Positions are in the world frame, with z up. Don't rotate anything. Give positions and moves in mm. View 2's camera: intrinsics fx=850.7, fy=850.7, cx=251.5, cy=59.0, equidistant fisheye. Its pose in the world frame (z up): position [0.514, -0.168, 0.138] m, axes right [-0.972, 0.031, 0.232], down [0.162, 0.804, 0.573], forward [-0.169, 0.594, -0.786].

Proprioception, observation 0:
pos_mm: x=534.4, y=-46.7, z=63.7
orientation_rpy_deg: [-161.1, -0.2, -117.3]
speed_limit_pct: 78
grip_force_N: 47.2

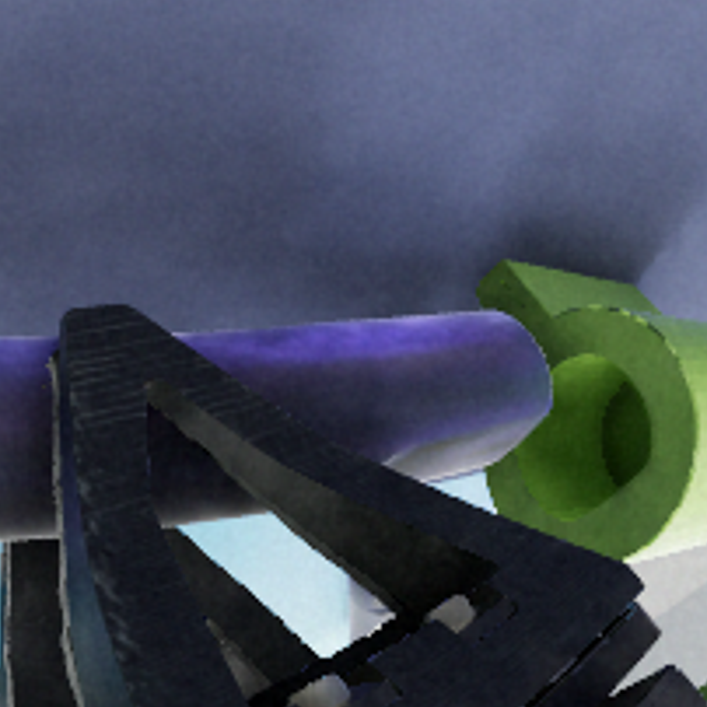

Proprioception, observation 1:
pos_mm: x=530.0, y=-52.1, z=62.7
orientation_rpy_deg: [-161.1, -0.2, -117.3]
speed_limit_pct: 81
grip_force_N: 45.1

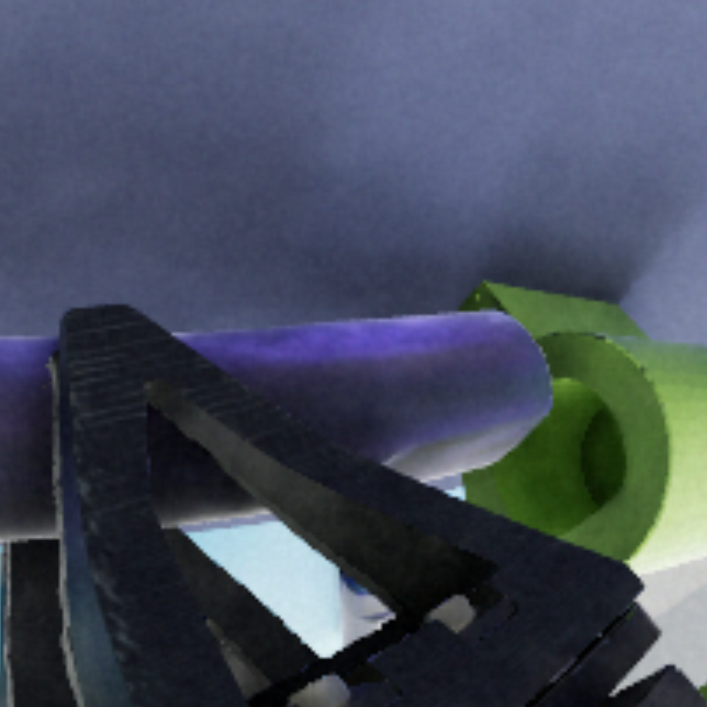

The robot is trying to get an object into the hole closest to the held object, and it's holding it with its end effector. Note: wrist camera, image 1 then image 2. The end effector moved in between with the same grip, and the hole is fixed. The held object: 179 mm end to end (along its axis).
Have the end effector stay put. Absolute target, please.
x=530.0, y=-52.1, z=62.7

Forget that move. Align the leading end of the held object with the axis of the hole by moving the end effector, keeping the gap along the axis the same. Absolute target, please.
x=528.5, y=-54.4, z=84.2
